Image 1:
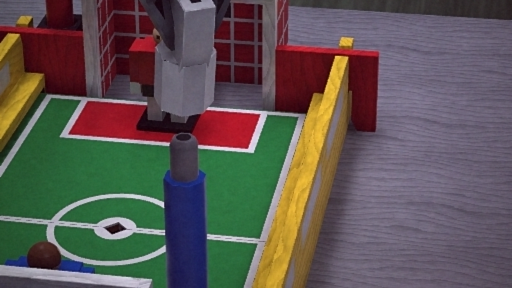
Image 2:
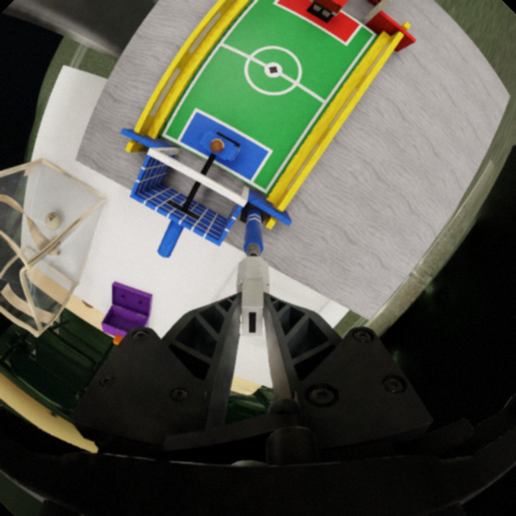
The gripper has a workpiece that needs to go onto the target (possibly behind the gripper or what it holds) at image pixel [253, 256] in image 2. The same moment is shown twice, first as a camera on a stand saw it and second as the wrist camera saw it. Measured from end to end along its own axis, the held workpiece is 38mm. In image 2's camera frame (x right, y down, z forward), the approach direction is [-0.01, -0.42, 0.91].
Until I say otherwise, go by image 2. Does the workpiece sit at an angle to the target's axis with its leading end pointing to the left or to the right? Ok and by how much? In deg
0.1 degrees right
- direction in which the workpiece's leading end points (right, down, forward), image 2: [0.00, -0.59, 0.81]
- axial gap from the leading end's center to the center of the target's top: 12.8 mm
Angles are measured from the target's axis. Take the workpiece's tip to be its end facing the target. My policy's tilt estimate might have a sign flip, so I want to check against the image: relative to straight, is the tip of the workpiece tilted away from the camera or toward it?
The tip is tilted toward the camera.
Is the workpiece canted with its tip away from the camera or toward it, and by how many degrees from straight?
Tip toward the camera, 10.8°
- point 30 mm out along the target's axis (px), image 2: x=252, y=283
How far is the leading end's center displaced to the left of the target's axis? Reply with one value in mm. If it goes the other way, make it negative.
-0.1
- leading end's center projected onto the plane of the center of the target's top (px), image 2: x=253, y=258
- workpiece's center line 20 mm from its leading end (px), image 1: x=186, y=42
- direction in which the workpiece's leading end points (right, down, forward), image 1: [-0.06, 0.78, 0.62]
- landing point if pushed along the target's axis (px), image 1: x=184, y=138
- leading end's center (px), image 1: x=183, y=99
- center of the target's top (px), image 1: x=183, y=137
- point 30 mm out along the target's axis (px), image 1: x=181, y=44
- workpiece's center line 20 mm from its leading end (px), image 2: x=252, y=293
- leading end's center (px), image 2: x=253, y=267
